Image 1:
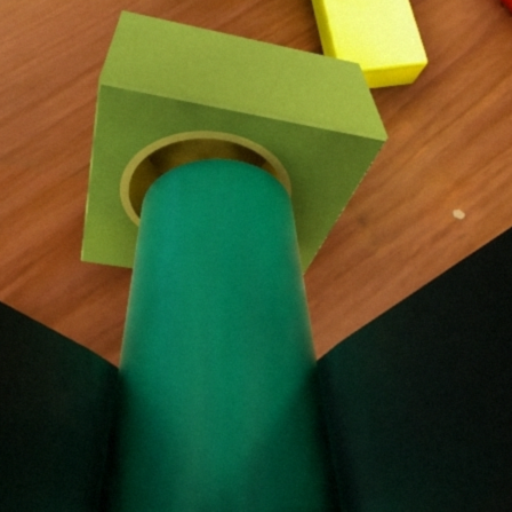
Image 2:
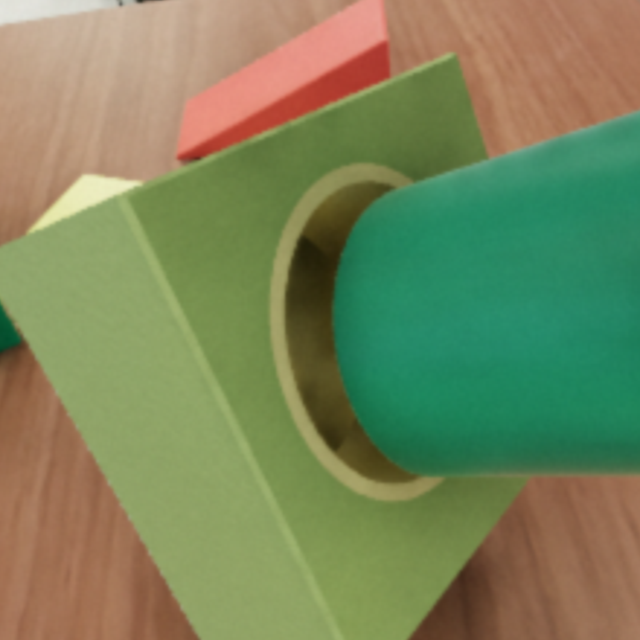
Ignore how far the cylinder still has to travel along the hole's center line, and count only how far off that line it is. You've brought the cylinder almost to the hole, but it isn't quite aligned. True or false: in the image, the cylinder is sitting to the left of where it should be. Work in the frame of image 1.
False

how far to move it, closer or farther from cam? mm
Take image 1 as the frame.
closer, 2 mm

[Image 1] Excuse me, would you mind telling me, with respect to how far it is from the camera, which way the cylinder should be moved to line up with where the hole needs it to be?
Nearer the camera
